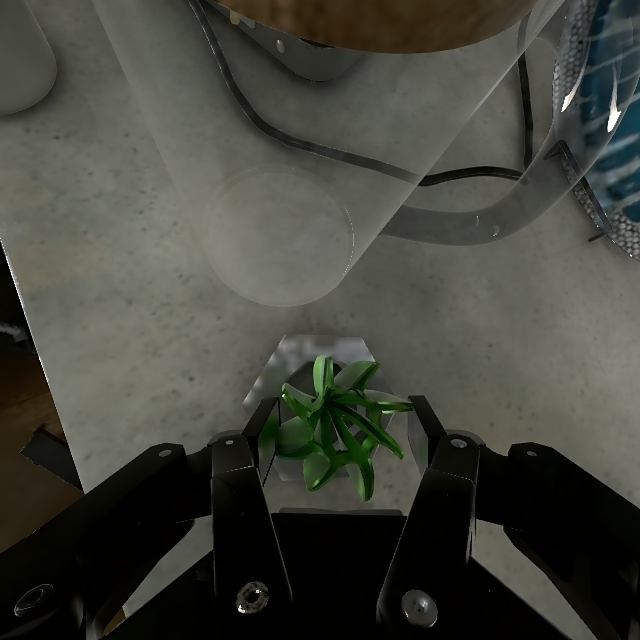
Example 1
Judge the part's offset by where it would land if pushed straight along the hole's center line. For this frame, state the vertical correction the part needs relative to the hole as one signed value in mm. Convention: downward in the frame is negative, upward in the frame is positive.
-1 mm
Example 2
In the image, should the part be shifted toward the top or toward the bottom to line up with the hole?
Toward the bottom
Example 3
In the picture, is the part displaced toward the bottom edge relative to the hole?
No
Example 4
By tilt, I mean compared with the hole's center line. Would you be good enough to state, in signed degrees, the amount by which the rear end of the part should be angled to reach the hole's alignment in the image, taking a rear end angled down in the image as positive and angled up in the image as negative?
-9.0°
